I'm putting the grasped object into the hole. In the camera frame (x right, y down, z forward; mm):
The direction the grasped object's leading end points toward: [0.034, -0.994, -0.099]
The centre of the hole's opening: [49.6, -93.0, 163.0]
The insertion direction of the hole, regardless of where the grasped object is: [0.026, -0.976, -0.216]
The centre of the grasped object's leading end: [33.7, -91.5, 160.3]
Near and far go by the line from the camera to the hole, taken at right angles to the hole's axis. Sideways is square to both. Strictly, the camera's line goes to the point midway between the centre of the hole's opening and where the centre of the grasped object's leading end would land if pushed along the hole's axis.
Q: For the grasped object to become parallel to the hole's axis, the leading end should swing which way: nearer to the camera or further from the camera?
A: Nearer

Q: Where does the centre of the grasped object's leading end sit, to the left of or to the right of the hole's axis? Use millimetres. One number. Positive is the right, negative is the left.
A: -14.8

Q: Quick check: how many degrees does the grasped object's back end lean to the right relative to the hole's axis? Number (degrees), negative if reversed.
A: 1

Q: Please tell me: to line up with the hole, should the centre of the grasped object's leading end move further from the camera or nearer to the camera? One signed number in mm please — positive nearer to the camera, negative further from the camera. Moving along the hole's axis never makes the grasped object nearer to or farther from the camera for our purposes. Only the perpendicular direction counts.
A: -6.4
